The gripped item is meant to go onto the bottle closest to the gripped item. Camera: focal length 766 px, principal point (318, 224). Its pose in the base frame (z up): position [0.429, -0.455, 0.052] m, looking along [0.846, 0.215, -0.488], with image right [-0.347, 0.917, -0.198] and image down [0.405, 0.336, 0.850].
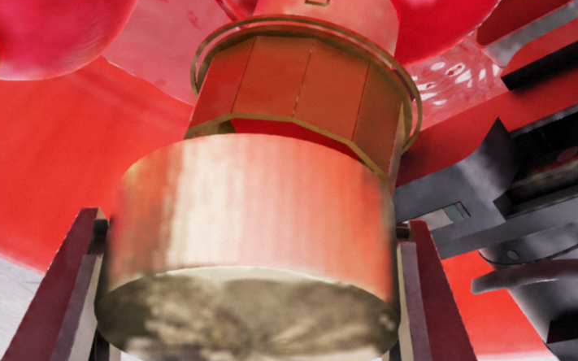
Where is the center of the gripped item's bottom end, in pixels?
(256, 213)
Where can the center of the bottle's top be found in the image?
(283, 183)
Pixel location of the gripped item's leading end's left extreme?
(114, 198)
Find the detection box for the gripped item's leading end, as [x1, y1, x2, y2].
[114, 131, 393, 272]
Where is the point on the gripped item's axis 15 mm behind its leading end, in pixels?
(251, 292)
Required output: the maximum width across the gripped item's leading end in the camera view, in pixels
280
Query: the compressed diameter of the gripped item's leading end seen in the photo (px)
140
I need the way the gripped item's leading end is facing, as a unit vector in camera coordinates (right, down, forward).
[0.01, -0.87, 0.49]
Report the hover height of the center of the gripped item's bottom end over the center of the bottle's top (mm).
12.7
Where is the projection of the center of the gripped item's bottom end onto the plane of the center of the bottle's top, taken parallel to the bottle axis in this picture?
(272, 153)
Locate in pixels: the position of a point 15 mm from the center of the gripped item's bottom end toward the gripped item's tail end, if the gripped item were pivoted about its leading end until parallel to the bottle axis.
(234, 290)
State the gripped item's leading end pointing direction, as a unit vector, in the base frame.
[0.06, -0.18, -0.98]
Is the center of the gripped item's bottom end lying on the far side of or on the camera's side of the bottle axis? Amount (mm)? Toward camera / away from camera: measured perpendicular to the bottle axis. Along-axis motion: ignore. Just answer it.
8.9 mm to the camera's side
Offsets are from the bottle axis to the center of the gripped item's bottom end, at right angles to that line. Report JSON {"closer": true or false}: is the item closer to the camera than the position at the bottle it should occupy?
{"closer": true}
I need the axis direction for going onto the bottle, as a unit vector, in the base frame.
[0.00, 0.00, -1.00]
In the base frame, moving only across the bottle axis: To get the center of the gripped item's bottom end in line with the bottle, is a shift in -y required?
no
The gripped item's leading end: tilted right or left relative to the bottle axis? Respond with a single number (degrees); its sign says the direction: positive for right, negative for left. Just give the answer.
-11
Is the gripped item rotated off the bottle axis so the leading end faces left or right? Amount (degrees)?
11° left
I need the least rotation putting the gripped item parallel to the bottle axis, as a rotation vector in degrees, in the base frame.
[11, 3, 0]
